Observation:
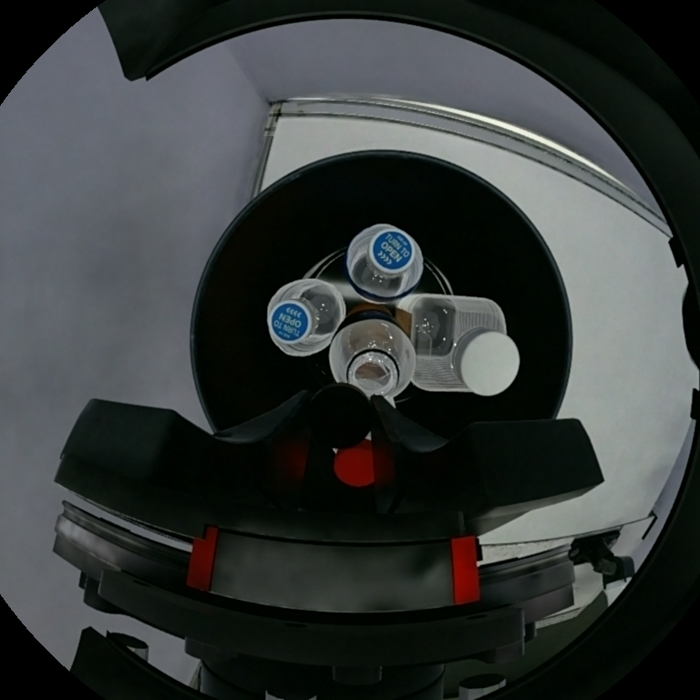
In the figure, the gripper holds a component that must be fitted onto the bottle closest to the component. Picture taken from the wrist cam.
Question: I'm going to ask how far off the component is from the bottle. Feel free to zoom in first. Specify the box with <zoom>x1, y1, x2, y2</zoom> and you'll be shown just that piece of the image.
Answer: <zoom>250, 320, 430, 500</zoom>
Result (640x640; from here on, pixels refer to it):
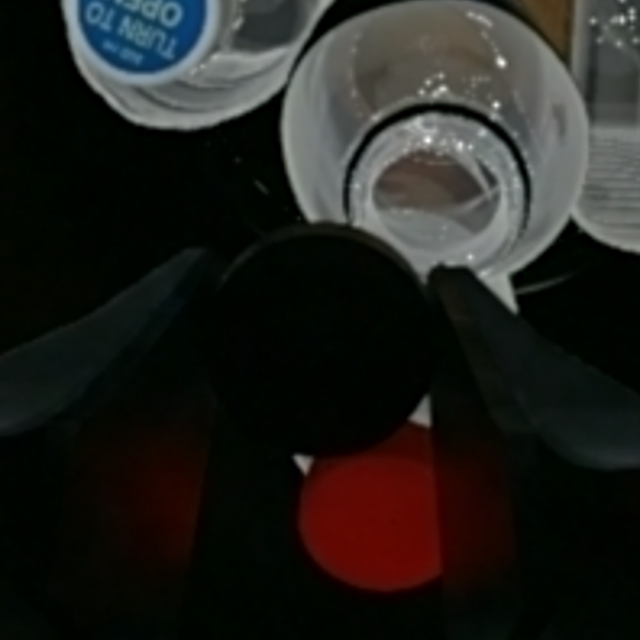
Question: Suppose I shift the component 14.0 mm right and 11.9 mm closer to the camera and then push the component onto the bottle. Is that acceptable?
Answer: No. Tilt the component's rear end 3° left and 9° farther from the camera, pivoting on its leading end. Then make that move, and push it straight on.
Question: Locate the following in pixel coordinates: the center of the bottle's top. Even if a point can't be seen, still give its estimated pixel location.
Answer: (437, 217)
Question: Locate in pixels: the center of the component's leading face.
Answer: (322, 329)
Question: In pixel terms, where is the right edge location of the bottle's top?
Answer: (518, 227)
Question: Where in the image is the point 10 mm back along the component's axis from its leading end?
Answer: (319, 349)
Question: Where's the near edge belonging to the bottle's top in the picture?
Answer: (448, 137)
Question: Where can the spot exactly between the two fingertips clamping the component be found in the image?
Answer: (325, 245)
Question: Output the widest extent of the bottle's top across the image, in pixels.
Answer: 164 px
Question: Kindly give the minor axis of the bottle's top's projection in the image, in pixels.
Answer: 155 px
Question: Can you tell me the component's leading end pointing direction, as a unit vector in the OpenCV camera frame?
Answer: [0.00, -0.04, 1.00]
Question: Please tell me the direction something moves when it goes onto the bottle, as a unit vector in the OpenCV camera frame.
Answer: [0.07, -0.18, 0.98]
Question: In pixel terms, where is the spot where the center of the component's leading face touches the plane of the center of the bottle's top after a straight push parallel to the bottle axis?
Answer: (336, 278)
